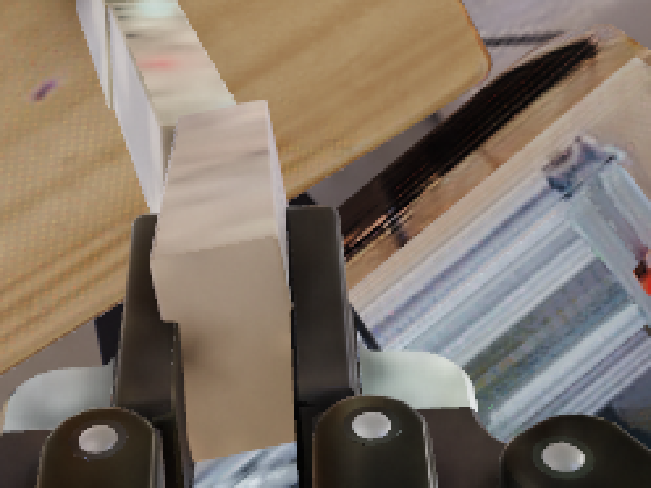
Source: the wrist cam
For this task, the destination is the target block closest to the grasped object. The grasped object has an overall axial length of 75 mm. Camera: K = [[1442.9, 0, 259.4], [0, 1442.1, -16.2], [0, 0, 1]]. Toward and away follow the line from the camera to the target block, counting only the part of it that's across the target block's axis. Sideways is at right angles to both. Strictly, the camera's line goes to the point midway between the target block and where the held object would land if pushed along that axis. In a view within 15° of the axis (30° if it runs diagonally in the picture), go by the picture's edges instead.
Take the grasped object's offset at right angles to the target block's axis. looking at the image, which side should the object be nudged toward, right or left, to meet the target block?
left
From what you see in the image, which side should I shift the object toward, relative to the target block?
The left
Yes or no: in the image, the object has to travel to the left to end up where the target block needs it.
Yes
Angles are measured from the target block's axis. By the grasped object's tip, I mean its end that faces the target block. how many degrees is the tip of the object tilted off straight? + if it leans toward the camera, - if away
-13°
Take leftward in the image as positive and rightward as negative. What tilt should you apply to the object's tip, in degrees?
6°
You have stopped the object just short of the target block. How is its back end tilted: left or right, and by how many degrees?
Left, 6°
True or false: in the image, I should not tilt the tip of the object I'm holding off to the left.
False
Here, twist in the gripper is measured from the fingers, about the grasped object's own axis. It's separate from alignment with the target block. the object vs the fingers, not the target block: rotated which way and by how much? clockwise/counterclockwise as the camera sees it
counterclockwise, 8°
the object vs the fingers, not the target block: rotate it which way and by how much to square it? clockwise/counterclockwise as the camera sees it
clockwise, 8°
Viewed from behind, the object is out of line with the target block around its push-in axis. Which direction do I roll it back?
Clockwise
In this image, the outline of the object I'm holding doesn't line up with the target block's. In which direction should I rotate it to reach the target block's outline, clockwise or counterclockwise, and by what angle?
Clockwise, 9°.
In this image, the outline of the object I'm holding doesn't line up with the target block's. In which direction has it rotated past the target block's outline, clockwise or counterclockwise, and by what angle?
Counterclockwise, 9°.
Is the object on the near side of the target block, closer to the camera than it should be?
Yes
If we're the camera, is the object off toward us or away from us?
toward us
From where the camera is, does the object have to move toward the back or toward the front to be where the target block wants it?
back
